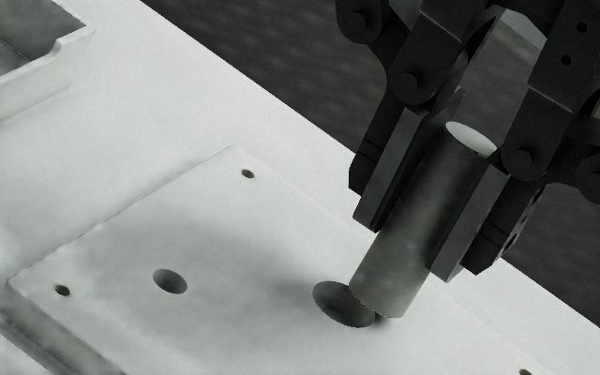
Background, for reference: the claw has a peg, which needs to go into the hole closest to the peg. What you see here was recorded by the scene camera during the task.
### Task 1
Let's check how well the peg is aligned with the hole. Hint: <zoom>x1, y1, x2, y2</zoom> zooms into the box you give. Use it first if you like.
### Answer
<zoom>210, 35, 550, 375</zoom>
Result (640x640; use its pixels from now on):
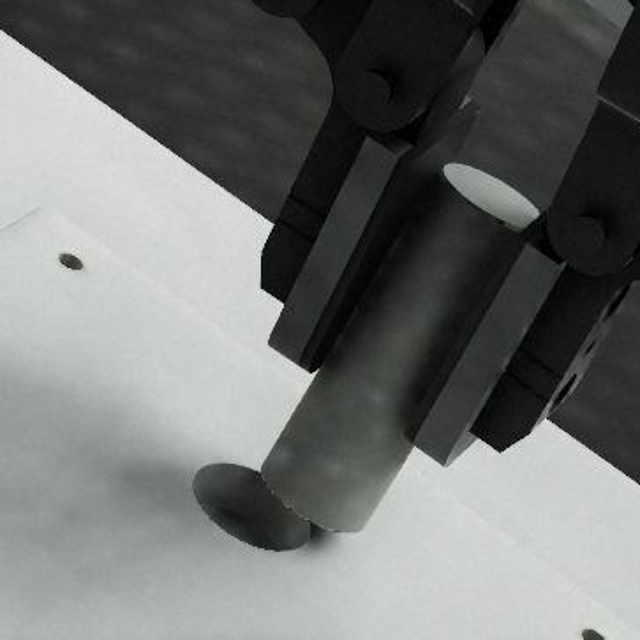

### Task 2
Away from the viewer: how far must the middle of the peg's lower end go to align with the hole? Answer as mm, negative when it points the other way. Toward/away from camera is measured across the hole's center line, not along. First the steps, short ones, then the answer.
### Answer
Leading end at (311, 499), hole at (252, 505)
Gap along the axis ≈ 3.8 mm
Pushed straight in, it lands at (299, 520)
Its miss has a component of 11.4 px away from the viewer
Scale that way ≈ 3.97 px/mm
Offset = 11.4 / 3.97 = 2.9 mm
Answer: -2.9

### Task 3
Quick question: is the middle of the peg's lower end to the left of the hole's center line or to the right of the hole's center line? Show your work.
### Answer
Leading end at (311, 499), hole at (252, 505)
Gap along the axis ≈ 3.8 mm
Pushed straight in, it lands at (299, 520)
Its miss has a component of 48.2 px to the right
Scale that way ≈ 7.49 px/mm
Offset = 48.2 / 7.49 = 6.4 mm
Answer: right

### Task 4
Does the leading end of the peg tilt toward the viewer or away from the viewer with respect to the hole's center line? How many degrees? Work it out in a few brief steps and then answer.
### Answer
If it were straight, the peg would be seen about 58° from end-on
It's seen about 68° from end-on
Its top leans 68 - 58 = 10° away from the viewer, so its leading end points toward the viewer
Answer: 10 degrees toward

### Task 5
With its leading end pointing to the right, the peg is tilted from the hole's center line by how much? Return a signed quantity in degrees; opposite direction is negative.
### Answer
-1
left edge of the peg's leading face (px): (259, 468)
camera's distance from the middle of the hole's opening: 57.1 cm
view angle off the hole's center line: 58 degrees
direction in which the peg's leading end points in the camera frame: [-0.47, 0.81, 0.34]
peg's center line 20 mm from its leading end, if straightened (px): (376, 386)
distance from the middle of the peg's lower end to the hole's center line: 7.0 mm
